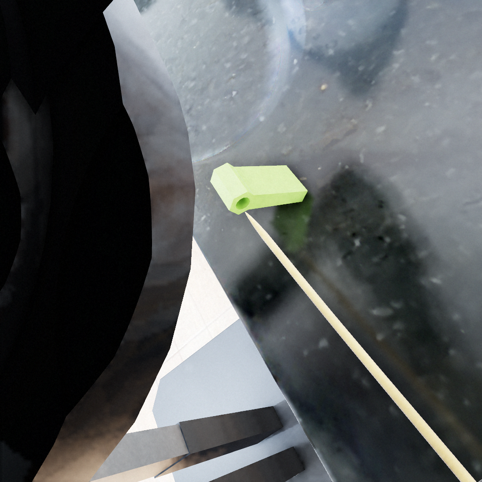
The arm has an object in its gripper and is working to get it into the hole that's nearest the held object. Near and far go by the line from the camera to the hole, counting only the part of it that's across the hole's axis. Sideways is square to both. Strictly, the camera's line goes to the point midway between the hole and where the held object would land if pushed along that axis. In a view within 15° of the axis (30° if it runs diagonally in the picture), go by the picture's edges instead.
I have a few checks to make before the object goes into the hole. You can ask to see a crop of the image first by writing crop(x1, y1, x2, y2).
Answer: crop(190, 160, 290, 260)
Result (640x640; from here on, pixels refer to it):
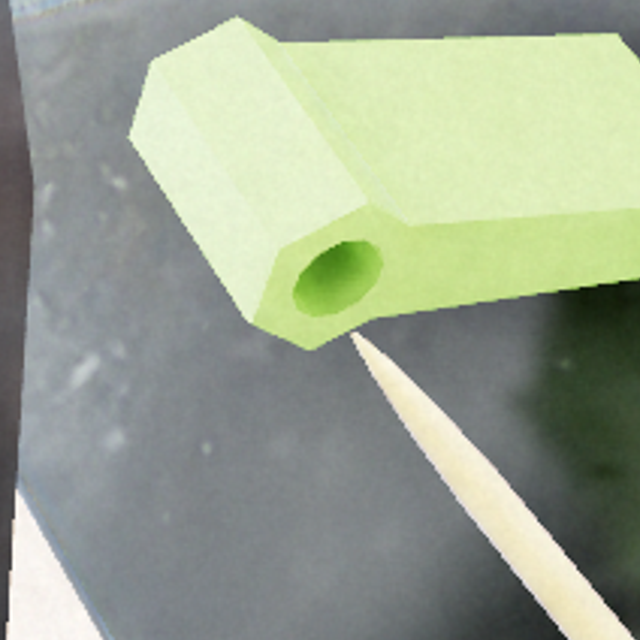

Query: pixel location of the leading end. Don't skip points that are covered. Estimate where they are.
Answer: [354, 335]

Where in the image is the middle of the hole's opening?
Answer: [338, 278]

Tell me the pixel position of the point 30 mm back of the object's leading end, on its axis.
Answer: [530, 545]

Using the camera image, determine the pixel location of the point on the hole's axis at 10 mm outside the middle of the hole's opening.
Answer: [387, 351]

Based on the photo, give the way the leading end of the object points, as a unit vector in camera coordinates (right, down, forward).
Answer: [-0.49, -0.64, 0.58]

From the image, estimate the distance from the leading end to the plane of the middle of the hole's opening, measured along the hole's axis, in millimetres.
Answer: 6.5 mm

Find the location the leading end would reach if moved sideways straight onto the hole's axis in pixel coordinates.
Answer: [370, 325]

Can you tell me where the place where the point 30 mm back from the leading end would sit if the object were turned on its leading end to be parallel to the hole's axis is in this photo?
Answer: [513, 571]

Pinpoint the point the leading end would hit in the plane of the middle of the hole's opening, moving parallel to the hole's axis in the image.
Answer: [322, 288]

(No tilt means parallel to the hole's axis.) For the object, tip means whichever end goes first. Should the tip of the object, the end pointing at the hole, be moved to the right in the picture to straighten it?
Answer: Yes

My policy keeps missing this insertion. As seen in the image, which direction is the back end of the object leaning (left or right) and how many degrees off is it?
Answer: Right, 5 degrees

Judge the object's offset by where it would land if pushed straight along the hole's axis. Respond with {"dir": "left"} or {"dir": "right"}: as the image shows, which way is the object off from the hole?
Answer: {"dir": "left"}

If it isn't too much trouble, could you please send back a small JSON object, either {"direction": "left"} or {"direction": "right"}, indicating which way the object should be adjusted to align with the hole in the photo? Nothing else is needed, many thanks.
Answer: {"direction": "right"}

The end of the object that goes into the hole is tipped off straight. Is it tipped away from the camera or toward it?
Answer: away

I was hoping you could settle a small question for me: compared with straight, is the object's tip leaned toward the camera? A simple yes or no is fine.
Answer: No
